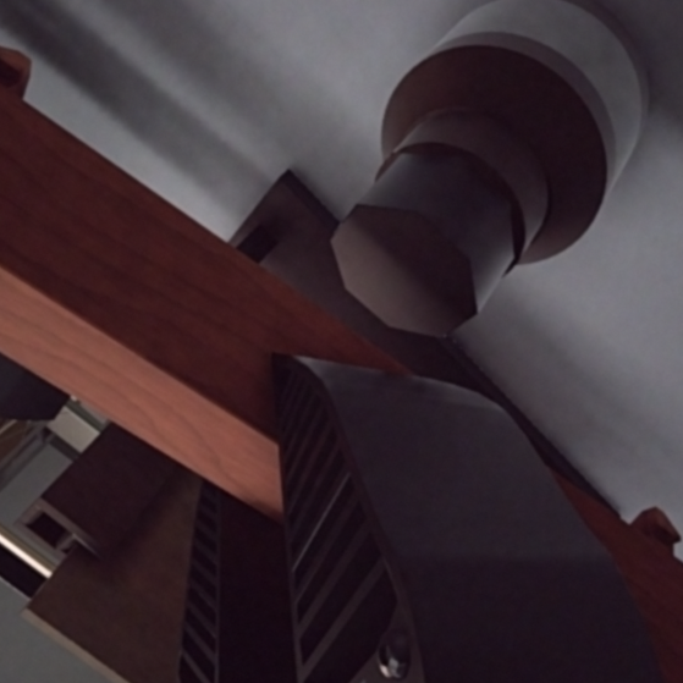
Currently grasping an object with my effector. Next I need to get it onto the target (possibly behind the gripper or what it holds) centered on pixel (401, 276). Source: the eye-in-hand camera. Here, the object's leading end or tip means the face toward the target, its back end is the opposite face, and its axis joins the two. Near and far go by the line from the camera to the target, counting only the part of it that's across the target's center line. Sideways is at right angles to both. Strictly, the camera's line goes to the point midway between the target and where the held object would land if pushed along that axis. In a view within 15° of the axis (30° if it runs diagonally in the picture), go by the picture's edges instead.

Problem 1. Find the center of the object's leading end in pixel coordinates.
(374, 312)

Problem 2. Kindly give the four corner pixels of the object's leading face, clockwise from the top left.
(17, 45), (667, 511), (648, 517), (15, 69)

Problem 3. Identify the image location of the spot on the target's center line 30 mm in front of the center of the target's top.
(316, 387)

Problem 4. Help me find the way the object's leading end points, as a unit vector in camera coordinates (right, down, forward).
[0.34, -0.70, 0.63]

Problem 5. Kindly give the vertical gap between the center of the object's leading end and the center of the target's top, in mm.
9 mm

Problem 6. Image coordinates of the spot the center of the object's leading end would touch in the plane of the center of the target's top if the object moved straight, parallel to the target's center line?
(398, 281)

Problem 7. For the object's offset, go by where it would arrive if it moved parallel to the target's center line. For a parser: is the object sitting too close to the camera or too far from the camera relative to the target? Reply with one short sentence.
It is too far from the camera.

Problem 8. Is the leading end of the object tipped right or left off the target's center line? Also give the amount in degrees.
left, 8°

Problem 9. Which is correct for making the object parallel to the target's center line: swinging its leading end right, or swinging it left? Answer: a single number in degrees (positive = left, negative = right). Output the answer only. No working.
-8

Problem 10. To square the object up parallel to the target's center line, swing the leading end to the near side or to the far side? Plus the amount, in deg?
near side, 10°

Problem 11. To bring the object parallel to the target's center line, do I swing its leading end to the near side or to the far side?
near side

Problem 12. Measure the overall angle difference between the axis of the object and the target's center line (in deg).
13°
